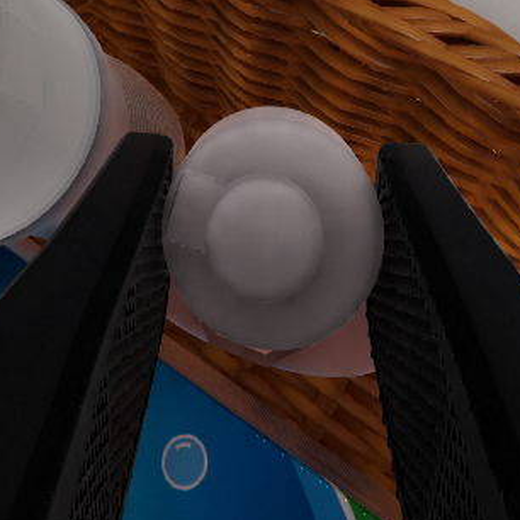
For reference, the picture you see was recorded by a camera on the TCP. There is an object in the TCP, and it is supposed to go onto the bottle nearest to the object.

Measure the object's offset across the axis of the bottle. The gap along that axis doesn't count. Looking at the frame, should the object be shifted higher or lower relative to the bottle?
Lower
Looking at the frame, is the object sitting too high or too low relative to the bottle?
Too high
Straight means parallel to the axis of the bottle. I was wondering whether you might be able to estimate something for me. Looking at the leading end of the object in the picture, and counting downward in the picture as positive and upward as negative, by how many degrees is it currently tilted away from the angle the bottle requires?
-14°
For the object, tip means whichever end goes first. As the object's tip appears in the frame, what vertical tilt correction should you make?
Tip tilted down
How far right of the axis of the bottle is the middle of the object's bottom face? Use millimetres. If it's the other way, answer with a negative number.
+1.8
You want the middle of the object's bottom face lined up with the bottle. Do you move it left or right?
Left
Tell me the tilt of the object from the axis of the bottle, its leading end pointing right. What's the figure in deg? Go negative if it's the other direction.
-1
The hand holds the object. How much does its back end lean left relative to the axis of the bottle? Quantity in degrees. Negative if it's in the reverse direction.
-1
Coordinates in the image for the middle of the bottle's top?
[260, 281]
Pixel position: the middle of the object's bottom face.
[271, 203]
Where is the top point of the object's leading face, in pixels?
[268, 104]
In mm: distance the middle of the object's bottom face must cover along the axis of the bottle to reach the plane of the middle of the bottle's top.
Can't tell exactly from nearly end-on: about 0 to 9 mm. A side view would help.
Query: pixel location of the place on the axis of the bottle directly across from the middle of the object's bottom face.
[259, 285]
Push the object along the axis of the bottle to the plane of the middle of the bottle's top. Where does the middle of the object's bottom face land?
[272, 204]
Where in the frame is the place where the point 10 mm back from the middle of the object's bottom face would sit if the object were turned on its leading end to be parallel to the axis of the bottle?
[270, 201]
